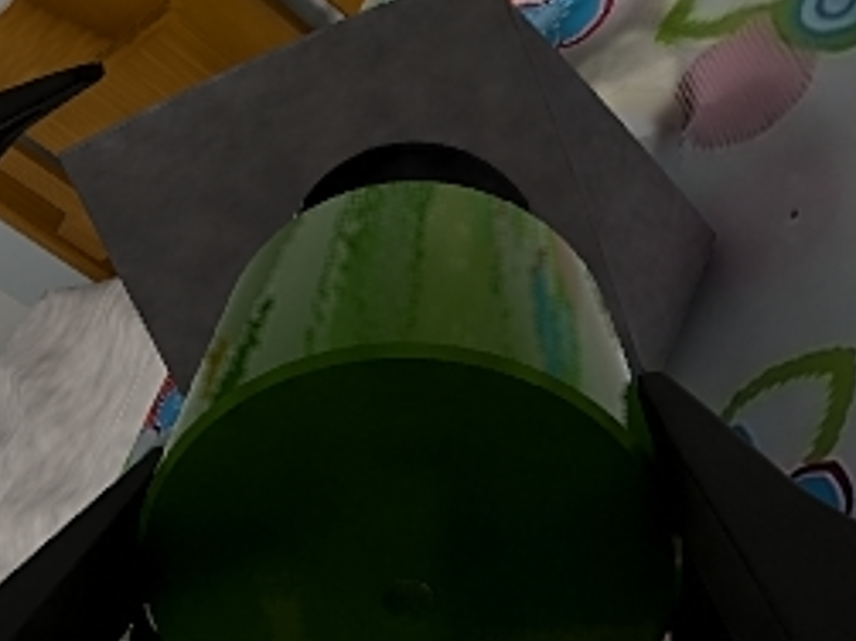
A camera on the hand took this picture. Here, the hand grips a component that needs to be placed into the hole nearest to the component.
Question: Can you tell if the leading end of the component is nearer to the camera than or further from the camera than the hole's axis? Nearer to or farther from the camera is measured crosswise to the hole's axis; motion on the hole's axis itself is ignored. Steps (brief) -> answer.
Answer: Leading end at (416, 374), hole at (415, 273)
Gap along the axis ≈ 71.3 mm
Pushed straight in, it lands at (418, 240)
Its miss has a component of 32.9 px nearer to the camera
Scale that way ≈ 4.9 px/mm
Offset = 32.9 / 4.9 = 6.7 mm
Answer: Nearer
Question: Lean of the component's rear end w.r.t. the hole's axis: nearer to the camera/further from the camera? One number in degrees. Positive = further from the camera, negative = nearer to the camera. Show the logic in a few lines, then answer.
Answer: If it were straight, the component would be seen about 22° from end-on
It's seen about 27° from end-on
Its rear end leans 27 - 22 = 5° further from the camera, so its leading end points nearer to the camera
Answer: +5
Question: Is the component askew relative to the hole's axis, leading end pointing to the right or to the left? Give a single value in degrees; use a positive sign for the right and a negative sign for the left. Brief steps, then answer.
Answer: Leading end at (416, 374)
30 mm back along its center line: (411, 505)
If it were straight, that would be at (414, 482)
The difference has a component of 2.6 px to the left
At about 9.65 px/mm, that's 2.6 / 9.65 = 0.3 mm
Its rear end leans asin(0.3 / 30) = 1° that way, so its leading end points to the right
Answer: +1
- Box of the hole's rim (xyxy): [283, 142, 548, 395]
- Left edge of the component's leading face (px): (219, 370)
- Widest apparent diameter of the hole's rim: 265 px
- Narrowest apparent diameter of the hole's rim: 252 px
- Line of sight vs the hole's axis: 16°
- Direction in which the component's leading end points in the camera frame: [0.06, -0.54, 0.84]
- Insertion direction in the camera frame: [0.05, -0.46, 0.89]
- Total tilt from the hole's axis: 5°
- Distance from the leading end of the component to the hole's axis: 6.7 mm
